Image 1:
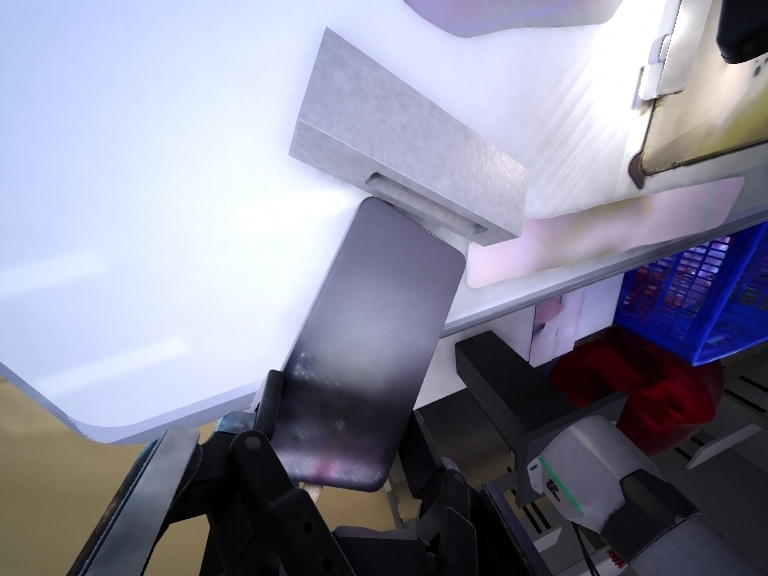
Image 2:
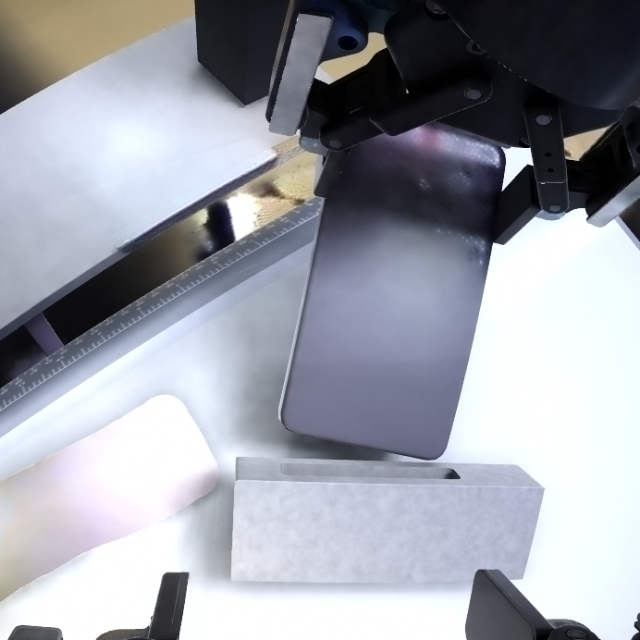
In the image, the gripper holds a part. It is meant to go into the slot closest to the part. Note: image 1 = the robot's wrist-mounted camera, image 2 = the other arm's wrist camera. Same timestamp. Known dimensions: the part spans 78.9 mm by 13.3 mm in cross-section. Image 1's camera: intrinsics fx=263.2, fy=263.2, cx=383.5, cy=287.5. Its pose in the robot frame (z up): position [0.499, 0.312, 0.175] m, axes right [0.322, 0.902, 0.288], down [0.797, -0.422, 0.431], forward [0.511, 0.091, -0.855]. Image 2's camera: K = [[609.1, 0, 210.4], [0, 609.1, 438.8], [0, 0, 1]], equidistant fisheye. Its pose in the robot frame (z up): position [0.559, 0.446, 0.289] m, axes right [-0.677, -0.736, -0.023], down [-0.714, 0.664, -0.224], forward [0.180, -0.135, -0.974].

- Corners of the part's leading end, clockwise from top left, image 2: (282, 427), (427, 456), (436, 463), (285, 433)
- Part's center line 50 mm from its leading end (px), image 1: (388, 302)

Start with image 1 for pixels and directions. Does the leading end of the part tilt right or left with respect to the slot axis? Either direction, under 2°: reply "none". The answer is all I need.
Right

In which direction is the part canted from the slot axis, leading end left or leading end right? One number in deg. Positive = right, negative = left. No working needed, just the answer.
11

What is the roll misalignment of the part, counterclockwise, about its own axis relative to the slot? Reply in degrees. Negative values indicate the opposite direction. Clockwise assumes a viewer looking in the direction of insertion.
1
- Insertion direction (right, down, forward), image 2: [-0.02, 0.95, 0.31]
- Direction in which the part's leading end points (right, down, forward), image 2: [-0.19, 0.96, 0.22]
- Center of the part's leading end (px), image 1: (418, 228)
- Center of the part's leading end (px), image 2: (360, 445)
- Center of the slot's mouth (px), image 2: (371, 471)
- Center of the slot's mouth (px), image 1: (431, 208)
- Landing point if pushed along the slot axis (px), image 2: (358, 459)
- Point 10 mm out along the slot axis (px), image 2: (374, 449)
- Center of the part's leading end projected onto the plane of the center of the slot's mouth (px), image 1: (420, 218)
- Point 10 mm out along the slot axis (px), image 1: (428, 224)

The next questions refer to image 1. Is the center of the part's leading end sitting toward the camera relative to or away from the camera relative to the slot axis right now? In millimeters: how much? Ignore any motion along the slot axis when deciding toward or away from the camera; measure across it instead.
Away, 14.1 mm

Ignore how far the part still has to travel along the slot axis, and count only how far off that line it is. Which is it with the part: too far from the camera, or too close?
Too far from the camera, 14.1 mm.
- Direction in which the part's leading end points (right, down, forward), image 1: [0.38, -0.91, 0.17]

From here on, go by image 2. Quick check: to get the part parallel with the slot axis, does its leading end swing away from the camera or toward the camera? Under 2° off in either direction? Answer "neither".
Away

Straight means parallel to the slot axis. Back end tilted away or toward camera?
away

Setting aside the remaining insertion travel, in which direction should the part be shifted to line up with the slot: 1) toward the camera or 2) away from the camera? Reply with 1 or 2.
1

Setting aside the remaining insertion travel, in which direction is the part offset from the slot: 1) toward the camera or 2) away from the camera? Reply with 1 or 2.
2
